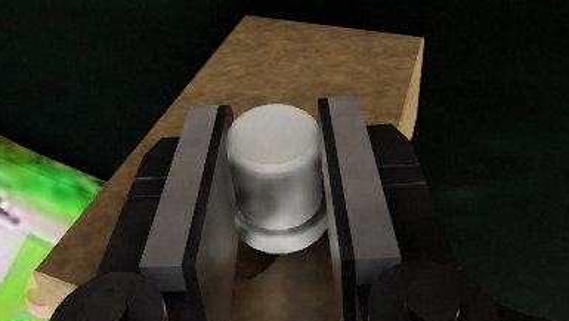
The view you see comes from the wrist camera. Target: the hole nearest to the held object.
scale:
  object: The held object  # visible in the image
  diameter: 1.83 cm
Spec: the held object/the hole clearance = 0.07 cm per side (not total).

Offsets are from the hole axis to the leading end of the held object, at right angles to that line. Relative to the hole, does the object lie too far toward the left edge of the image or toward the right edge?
It lies too far toward the right edge.
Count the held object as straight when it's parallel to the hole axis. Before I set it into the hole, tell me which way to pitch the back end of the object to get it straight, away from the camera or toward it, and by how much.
Away from the camera by 3°
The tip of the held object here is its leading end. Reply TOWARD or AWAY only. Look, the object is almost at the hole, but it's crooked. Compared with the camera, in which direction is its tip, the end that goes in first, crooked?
AWAY
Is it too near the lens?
No
